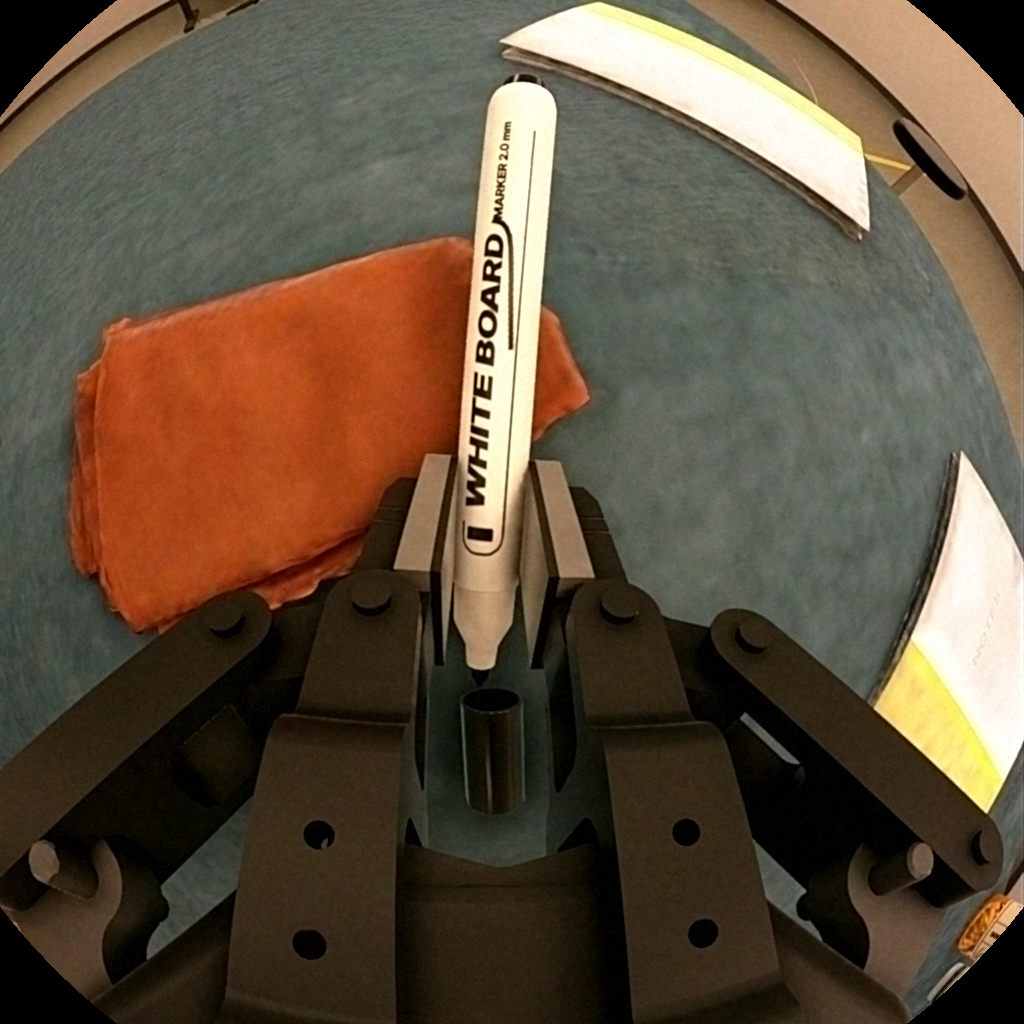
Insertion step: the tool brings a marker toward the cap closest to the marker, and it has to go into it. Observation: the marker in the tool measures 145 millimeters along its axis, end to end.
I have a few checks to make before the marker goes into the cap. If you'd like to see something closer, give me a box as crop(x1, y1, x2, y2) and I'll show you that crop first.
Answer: crop(310, 560, 550, 800)
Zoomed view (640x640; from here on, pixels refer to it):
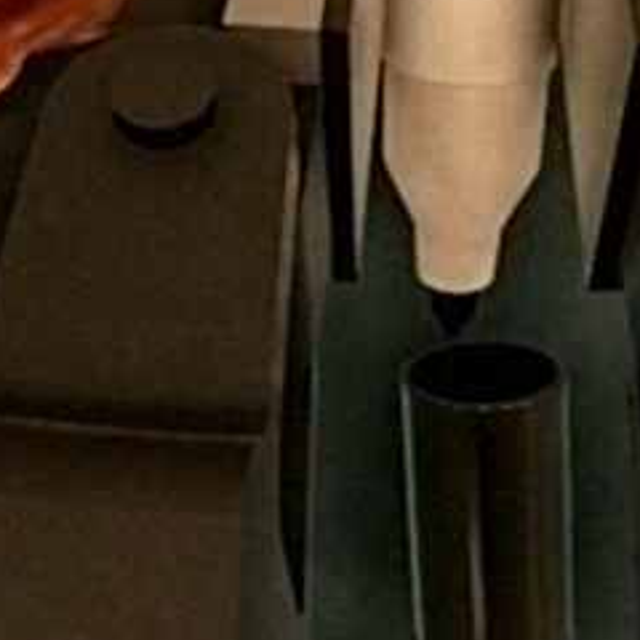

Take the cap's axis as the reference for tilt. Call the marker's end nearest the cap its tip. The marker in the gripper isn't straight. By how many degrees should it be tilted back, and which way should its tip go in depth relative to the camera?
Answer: 10°, tip toward the camera

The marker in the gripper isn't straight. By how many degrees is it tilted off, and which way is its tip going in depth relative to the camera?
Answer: 10°, tip away from the camera

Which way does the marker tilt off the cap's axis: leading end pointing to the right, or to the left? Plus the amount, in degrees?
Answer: left, 4 degrees
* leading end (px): [452, 330]
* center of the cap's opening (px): [483, 371]
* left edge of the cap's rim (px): [411, 372]
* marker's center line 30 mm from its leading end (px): [470, 9]
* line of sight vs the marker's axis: 57 degrees
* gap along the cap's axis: 5.1 mm
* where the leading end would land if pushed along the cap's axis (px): [454, 381]
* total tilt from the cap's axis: 11 degrees
